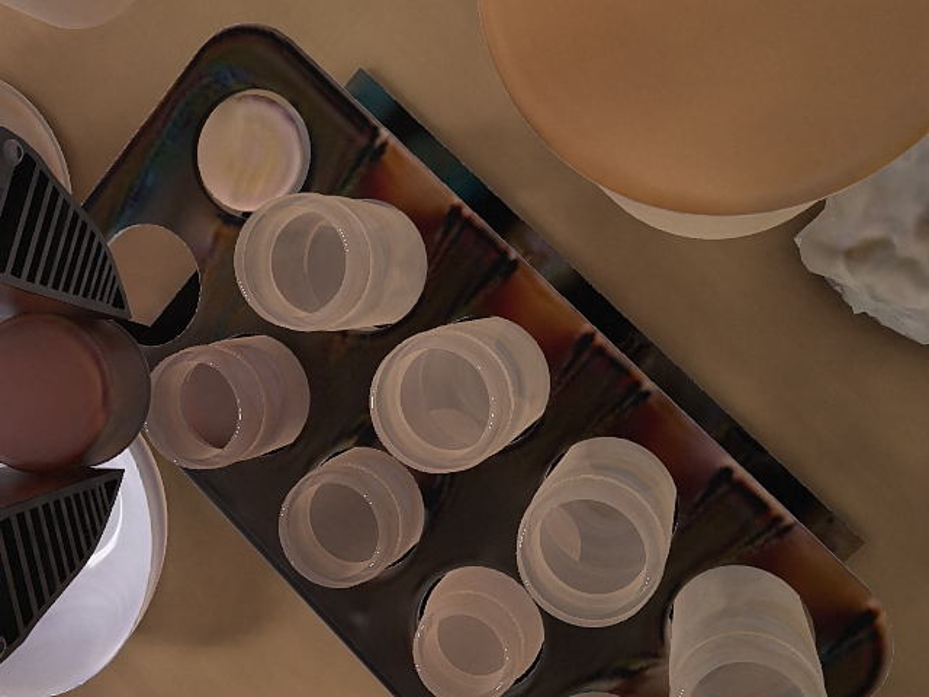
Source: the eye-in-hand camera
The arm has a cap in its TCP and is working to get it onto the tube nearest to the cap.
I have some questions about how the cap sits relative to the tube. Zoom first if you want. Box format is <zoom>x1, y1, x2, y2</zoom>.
<zoom>0, 150, 380, 530</zoom>
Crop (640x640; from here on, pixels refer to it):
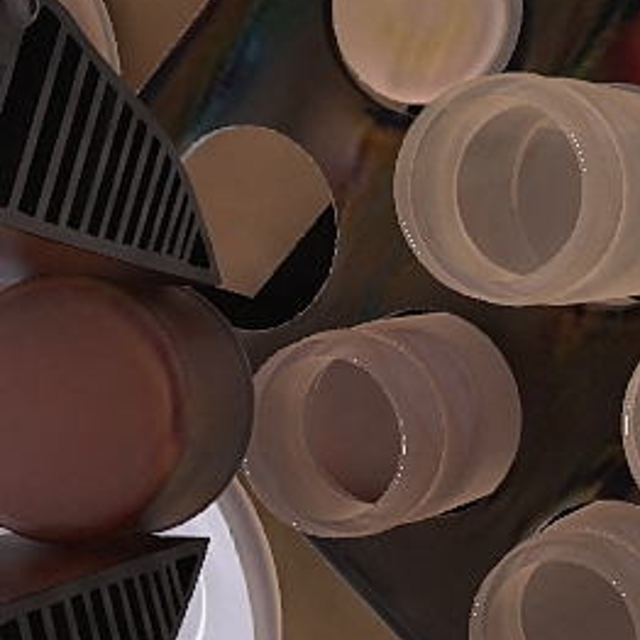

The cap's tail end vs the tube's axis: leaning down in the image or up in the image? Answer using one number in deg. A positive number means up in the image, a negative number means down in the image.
4

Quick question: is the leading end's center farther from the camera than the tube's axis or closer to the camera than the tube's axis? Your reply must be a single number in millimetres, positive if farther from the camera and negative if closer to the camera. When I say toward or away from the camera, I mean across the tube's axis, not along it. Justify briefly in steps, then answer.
Leading end at x=132, y=404, tube at x=322, y=439
Gap along the axis ≈ 20.2 mm
Pushed straight on, it lands at x=234, y=386
Its miss has a component of 74.3 px farther from the camera
Scale that way ≈ 6.78 px/mm
Offset = 74.3 / 6.78 = 11.0 mm
So: 11.0

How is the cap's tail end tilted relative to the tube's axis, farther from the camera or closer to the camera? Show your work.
If it were straight, the cap would be seen about 38° from end-on
It's seen about 30° from end-on
Its tail end leans 38 - 30 = 8° closer to the camera, so its leading end points farther from the camera
So: closer
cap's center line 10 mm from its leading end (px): x=84, y=406
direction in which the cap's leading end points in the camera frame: [0.12, 0.02, 0.99]
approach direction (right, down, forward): [0.25, -0.07, 0.97]
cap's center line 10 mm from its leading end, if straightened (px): x=73, y=414
